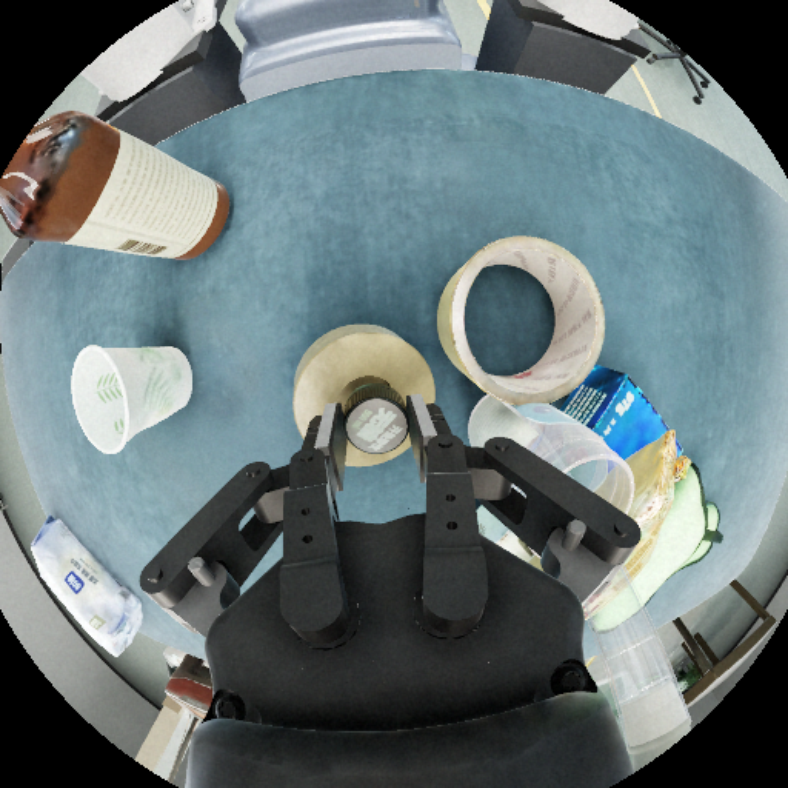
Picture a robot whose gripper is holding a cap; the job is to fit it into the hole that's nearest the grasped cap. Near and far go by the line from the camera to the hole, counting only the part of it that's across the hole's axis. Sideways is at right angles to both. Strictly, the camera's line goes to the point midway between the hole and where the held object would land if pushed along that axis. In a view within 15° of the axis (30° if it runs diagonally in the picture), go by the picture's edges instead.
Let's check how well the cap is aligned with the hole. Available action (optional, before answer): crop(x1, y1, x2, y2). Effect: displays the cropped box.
crop(280, 310, 440, 470)
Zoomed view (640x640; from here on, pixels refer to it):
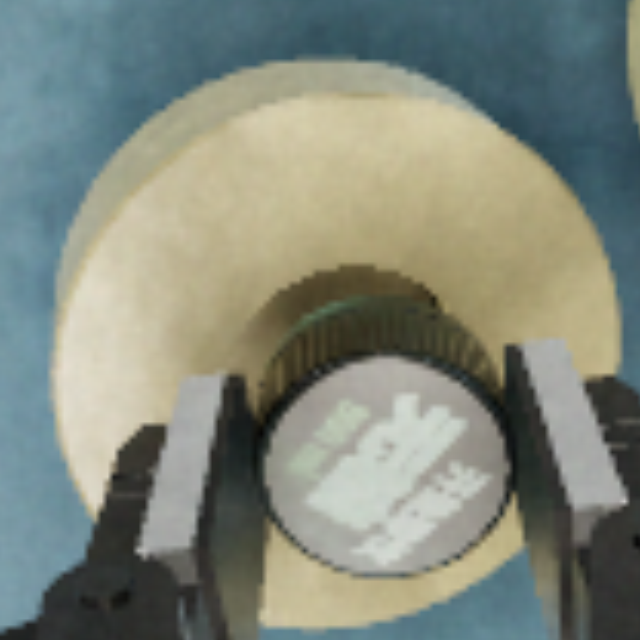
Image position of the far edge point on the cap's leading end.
x=430, y=503
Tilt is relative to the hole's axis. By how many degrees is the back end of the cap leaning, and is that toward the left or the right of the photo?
12°, toward the left.
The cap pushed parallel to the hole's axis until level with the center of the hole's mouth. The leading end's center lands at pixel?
x=364, y=381
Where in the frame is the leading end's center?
x=380, y=408
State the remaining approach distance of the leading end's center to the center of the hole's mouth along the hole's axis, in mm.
9 mm
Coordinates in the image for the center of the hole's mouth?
x=349, y=385
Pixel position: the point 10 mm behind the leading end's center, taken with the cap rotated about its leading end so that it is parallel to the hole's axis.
x=400, y=443
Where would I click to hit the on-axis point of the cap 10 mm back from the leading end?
x=382, y=447
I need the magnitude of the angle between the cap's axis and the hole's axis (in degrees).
12
